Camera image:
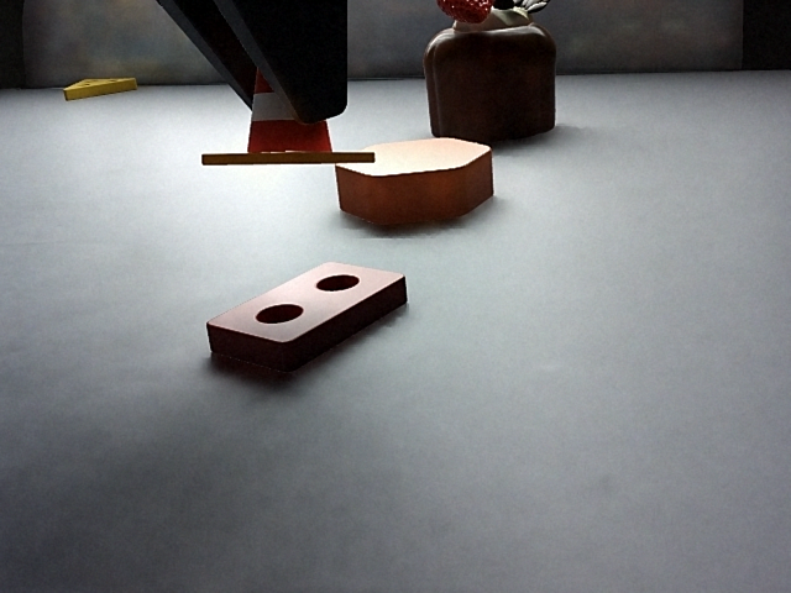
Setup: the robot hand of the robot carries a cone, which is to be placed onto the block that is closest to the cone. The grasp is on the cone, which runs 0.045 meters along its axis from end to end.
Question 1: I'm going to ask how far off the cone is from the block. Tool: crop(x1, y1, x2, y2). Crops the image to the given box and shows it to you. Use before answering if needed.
crop(190, 40, 530, 380)
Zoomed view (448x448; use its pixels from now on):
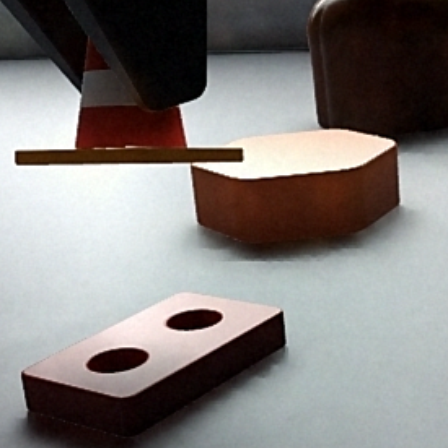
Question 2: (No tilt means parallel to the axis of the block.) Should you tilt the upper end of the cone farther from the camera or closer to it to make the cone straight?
closer
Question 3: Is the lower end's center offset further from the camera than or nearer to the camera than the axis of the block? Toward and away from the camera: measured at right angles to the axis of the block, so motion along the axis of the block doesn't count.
further
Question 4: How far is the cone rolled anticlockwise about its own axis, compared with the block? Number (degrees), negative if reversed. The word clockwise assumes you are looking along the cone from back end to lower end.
4
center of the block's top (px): (156, 339)
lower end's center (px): (131, 164)
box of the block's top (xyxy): [13, 290, 287, 400]
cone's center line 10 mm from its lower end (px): (129, 104)
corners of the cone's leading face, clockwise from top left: (11, 165), (121, 163), (246, 162), (144, 164)
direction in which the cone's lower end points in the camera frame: [0.01, 0.99, 0.15]
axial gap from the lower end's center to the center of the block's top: 29.5 mm
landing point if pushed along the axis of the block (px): (154, 325)
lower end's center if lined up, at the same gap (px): (133, 173)
